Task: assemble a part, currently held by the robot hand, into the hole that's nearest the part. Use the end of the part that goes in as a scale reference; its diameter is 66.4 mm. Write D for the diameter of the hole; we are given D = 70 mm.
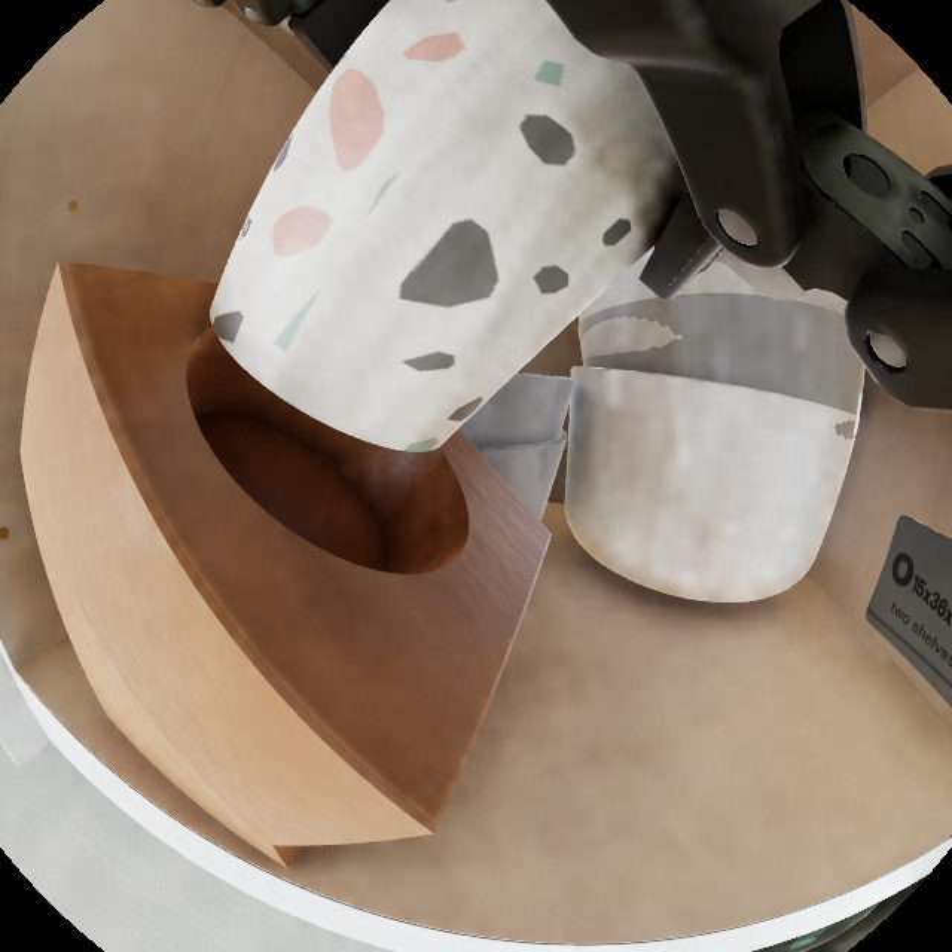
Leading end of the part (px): x=335, y=361
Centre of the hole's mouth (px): x=346, y=426
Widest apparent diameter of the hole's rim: 340 px
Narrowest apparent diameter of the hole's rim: 172 px
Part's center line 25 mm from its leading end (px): x=401, y=265
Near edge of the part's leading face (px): x=286, y=405
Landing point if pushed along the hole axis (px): x=320, y=380
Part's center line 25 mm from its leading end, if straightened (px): x=410, y=273

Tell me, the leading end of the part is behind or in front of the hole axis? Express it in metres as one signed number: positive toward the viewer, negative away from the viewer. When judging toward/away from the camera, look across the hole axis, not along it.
-0.0093

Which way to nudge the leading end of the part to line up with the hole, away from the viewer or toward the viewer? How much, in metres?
0.0093 m toward

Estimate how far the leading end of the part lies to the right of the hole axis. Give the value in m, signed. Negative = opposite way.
-0.0106

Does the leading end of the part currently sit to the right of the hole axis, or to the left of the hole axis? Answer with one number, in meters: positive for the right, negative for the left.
-0.0106

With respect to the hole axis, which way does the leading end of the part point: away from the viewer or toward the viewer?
Toward

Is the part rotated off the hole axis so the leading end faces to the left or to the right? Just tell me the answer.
Right

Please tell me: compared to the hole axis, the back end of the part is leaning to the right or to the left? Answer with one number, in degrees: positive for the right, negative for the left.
-6.0
